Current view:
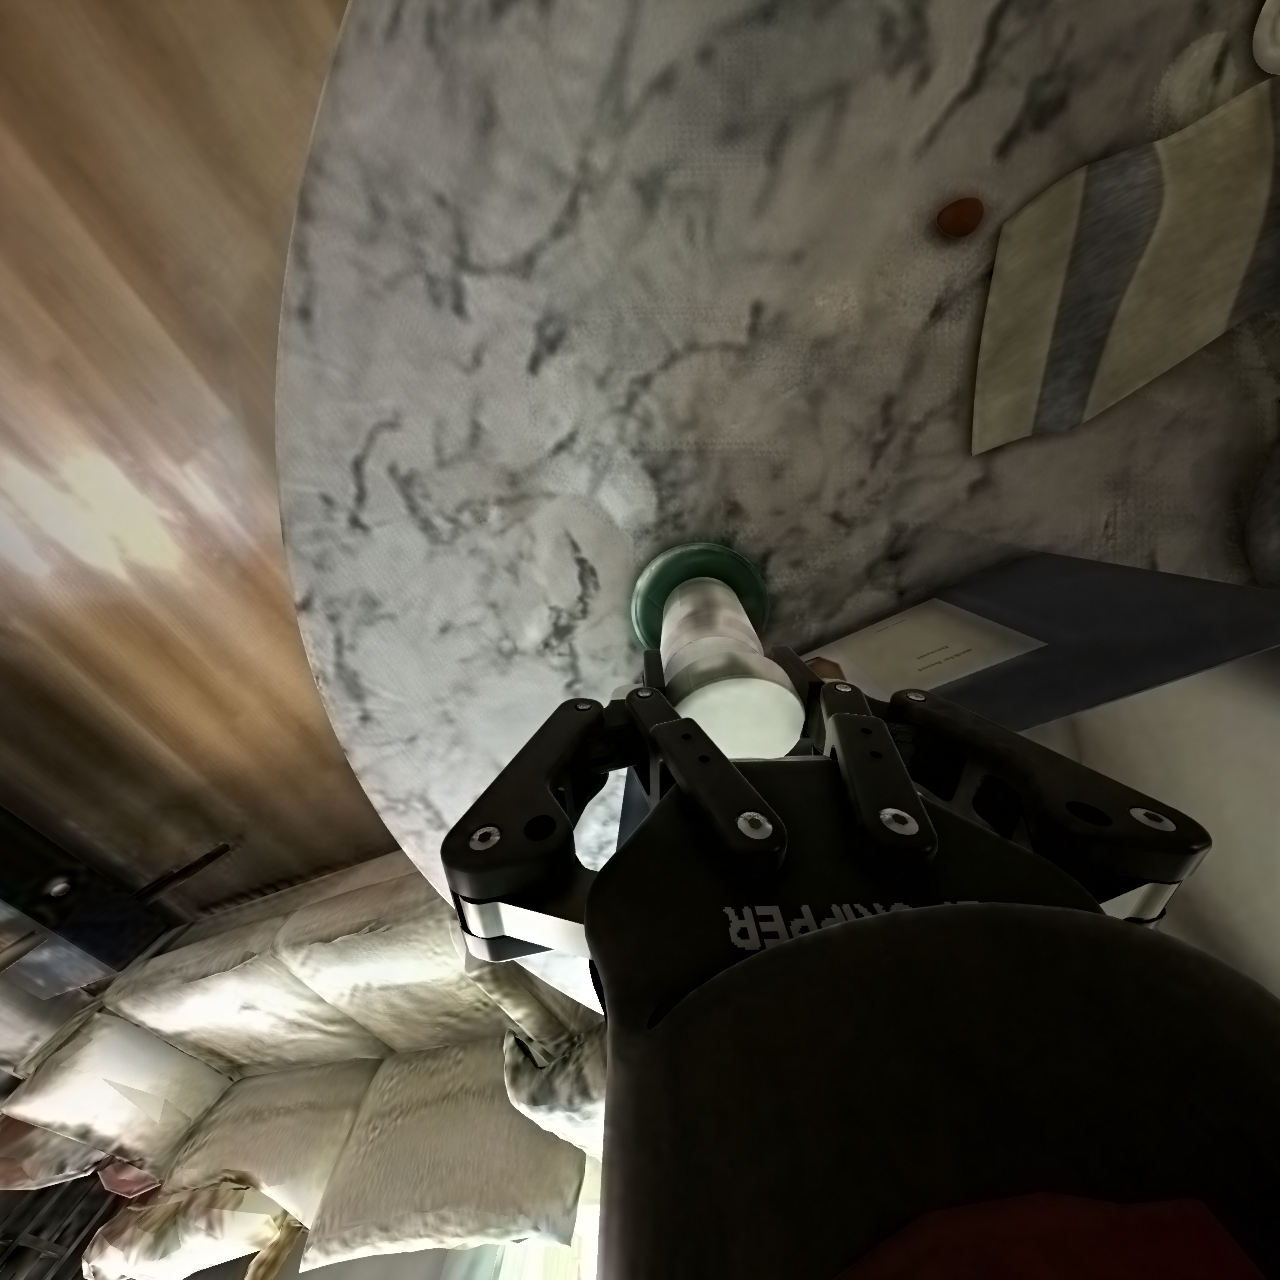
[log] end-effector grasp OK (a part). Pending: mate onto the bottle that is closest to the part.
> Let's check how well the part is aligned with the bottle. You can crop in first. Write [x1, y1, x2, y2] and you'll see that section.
[650, 630, 850, 830]
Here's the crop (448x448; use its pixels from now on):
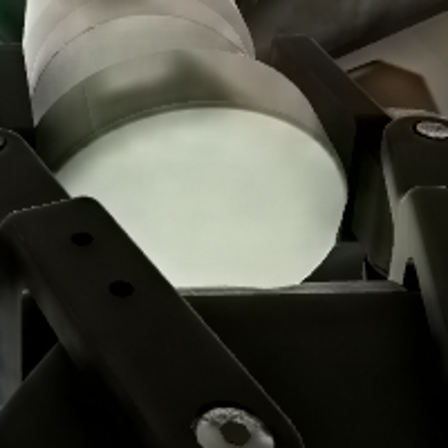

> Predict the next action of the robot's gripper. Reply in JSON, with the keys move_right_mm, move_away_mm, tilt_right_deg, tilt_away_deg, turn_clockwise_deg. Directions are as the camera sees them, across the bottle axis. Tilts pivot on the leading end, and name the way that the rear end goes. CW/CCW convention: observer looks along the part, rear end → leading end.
{"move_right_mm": -2.3, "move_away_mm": 0.4, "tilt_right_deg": -3, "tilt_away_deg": -11, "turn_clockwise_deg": 0}

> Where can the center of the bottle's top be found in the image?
[146, 121]

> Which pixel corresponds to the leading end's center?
[169, 169]

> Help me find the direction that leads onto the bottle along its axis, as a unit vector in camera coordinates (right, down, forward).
[0.08, -0.39, 0.92]

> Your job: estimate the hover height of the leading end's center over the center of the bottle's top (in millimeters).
18

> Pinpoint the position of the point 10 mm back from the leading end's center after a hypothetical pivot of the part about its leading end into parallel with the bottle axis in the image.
[177, 204]

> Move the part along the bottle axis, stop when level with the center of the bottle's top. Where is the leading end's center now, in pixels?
[158, 117]

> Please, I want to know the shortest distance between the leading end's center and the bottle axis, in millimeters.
2

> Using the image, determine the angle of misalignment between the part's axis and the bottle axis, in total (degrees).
11.8
